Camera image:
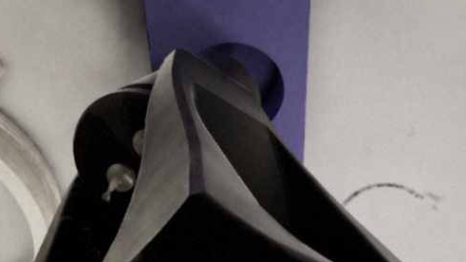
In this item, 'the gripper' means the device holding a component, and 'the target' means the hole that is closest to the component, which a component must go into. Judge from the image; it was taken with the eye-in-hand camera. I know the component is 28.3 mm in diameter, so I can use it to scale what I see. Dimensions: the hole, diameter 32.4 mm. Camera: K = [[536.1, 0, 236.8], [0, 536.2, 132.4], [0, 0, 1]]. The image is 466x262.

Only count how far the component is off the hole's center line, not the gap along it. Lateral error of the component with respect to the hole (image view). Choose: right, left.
Left
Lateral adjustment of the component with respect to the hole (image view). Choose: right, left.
Right
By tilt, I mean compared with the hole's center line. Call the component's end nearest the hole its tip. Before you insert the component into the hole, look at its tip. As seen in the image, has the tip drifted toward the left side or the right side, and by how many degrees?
The right side, 18 degrees
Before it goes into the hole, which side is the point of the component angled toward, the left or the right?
It's angled toward the right.
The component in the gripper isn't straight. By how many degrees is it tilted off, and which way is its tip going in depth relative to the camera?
13°, tip away from the camera
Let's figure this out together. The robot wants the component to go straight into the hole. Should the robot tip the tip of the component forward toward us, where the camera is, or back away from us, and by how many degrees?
Forward toward us, 13 degrees.
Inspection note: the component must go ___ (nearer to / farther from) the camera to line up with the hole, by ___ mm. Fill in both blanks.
Farther from, 2.9 mm
